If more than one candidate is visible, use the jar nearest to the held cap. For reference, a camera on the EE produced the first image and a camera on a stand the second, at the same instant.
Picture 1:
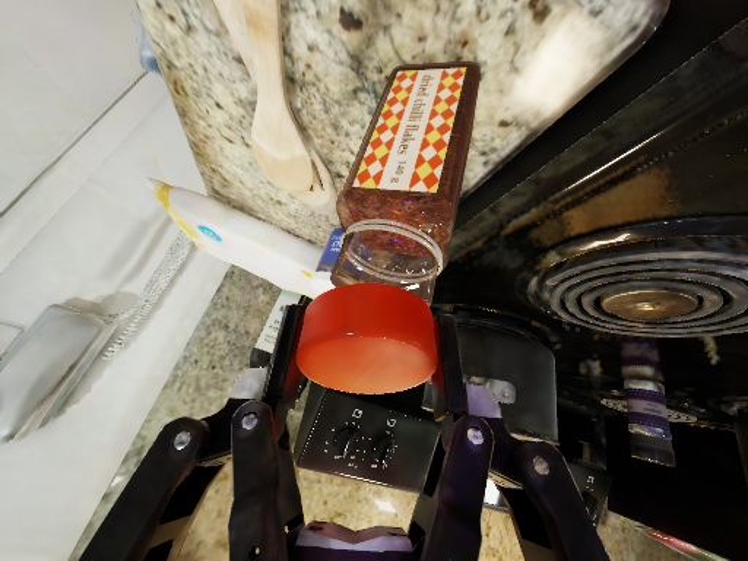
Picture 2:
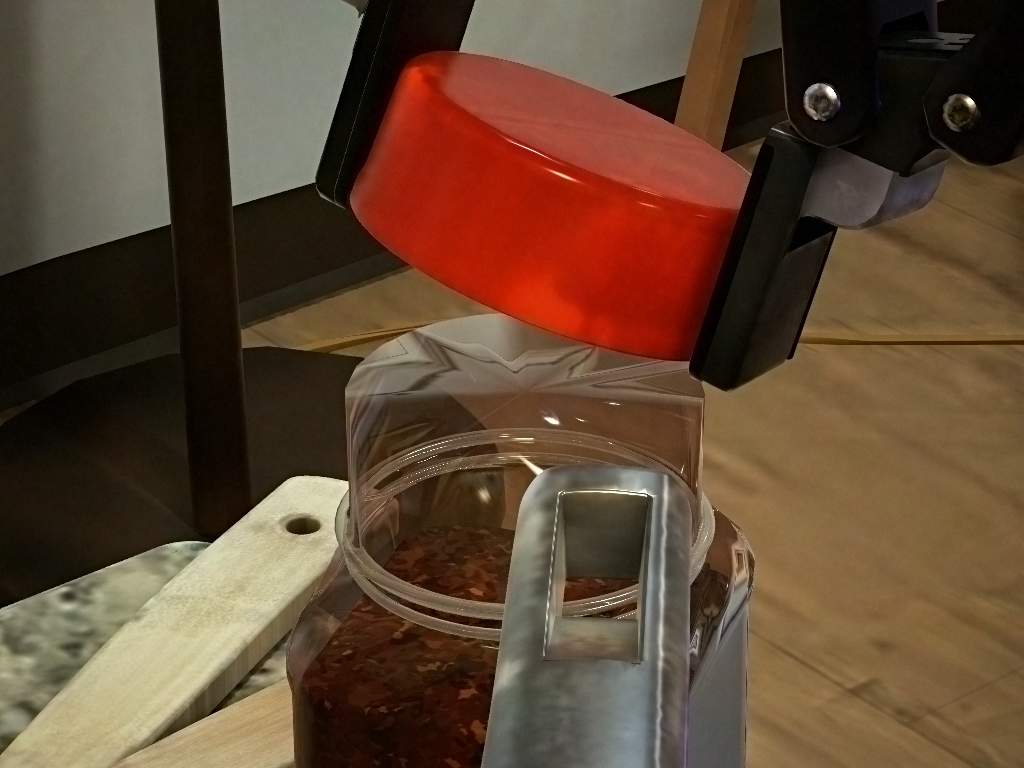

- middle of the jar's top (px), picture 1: [379, 294]
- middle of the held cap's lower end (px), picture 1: [368, 323]
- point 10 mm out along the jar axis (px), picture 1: [373, 313]
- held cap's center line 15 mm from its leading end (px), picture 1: [367, 353]
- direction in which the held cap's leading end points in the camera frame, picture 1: [0.03, -0.74, 0.68]
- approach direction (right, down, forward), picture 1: [0.27, -0.88, 0.38]
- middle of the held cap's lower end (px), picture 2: [537, 273]
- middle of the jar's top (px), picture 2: [525, 389]
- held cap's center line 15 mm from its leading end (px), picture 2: [576, 175]
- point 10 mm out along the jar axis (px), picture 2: [524, 326]
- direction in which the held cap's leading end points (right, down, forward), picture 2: [-0.36, 0.89, 0.28]
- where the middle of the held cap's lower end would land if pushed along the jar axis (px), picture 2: [537, 375]
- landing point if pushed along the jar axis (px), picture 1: [378, 290]
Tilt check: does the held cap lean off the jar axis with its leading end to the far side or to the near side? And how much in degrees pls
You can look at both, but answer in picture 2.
10 deg to the near side
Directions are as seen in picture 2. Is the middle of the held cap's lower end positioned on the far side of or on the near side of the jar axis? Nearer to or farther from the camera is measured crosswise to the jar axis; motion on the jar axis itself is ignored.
far side
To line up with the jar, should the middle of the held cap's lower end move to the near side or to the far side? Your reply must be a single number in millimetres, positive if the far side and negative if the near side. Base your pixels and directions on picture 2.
-4.3
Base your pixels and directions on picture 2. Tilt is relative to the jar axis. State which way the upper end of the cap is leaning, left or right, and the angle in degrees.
Right, 21 degrees
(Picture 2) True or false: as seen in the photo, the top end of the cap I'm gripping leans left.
False
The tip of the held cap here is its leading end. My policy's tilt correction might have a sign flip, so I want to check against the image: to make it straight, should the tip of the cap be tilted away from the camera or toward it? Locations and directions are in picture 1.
The tip should be tilted toward the camera.
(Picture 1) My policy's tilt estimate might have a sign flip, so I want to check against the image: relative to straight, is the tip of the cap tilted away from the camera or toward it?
The tip is tilted away from the camera.
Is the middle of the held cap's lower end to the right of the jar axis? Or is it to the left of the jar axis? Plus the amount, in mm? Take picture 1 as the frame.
1.0 mm left
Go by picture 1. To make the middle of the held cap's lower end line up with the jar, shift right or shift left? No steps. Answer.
right
